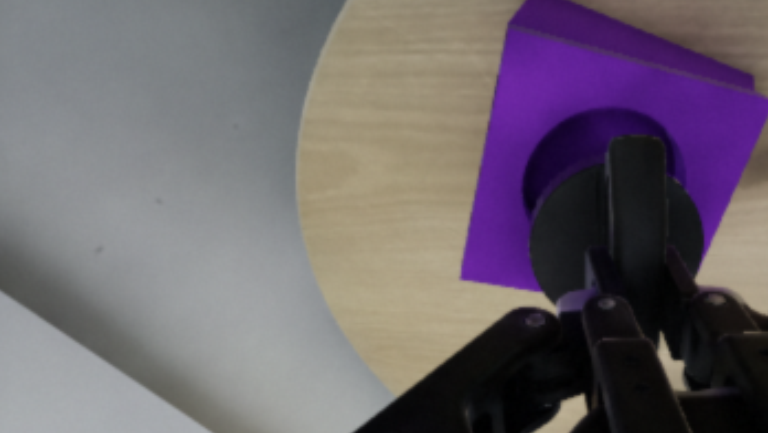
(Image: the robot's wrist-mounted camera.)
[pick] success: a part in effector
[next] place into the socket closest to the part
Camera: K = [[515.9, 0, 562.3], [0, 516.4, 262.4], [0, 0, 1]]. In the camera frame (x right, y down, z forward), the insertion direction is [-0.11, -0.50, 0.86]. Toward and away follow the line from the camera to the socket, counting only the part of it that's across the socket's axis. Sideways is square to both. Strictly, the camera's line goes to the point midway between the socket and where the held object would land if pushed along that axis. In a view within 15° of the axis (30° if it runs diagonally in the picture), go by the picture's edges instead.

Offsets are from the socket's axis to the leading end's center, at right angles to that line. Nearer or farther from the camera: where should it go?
nearer
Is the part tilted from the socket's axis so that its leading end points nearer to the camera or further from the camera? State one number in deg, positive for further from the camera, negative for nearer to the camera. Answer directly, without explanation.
11.5
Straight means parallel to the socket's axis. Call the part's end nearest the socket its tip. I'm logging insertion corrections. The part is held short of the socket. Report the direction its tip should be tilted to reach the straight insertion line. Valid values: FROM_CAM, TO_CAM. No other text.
TO_CAM
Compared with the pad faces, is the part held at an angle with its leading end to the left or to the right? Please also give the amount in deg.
0.5° right
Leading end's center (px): (610, 234)
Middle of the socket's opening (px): (604, 190)
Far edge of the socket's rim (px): (632, 255)
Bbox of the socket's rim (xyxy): [521, 107, 685, 262]
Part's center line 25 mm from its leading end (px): (619, 253)
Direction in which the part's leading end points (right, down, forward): [-0.05, -0.33, 0.94]
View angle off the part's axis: 18.1°
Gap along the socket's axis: 12.4 mm
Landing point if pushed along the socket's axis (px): (605, 222)
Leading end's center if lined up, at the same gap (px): (610, 202)
